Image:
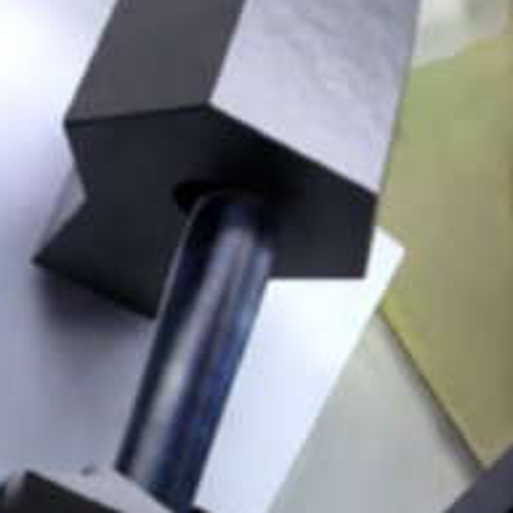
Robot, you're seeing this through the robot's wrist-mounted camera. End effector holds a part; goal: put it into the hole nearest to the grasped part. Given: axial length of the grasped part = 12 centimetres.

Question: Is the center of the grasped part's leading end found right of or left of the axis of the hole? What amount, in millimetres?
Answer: right, 4.0 mm
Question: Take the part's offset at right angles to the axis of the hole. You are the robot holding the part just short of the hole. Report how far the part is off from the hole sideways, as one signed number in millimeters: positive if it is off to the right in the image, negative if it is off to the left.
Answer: +4.0 mm
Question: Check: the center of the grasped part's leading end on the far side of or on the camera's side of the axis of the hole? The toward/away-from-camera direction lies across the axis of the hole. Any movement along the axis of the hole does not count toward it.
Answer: camera's side
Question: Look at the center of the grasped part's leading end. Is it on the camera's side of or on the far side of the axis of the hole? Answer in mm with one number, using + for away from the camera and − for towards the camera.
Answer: -4.2
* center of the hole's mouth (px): (218, 205)
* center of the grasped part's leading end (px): (241, 208)
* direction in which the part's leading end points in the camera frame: [0.29, -0.75, 0.60]
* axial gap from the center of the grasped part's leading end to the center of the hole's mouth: 1.3 mm
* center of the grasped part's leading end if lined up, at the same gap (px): (216, 212)
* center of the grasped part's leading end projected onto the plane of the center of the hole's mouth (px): (243, 202)
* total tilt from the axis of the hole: 1 degree
